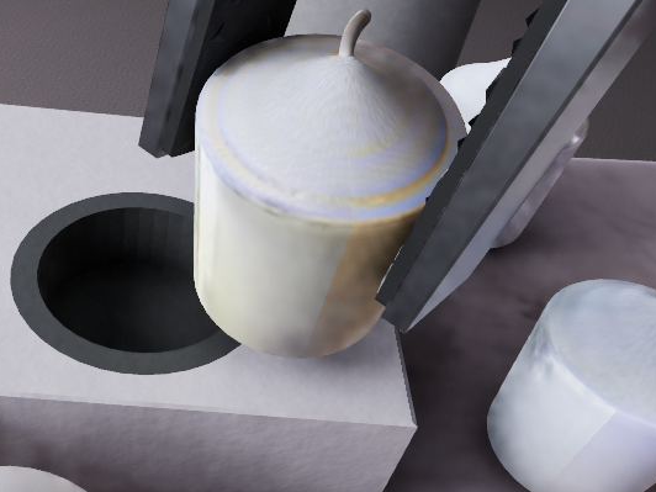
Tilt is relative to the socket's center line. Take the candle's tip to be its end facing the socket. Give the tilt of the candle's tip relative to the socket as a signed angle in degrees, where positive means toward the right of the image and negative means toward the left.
+1.9°
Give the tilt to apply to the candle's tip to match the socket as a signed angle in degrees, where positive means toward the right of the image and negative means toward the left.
-1.9°
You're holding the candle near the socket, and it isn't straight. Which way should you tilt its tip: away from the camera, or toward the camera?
toward
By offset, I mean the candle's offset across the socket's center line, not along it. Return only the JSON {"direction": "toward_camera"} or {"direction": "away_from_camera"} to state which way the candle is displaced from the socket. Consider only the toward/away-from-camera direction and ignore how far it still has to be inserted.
{"direction": "toward_camera"}
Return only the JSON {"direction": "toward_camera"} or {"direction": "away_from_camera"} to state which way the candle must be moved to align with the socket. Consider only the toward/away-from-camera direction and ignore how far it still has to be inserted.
{"direction": "away_from_camera"}
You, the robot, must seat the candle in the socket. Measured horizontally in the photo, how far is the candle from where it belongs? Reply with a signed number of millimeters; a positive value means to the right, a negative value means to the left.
+27 mm
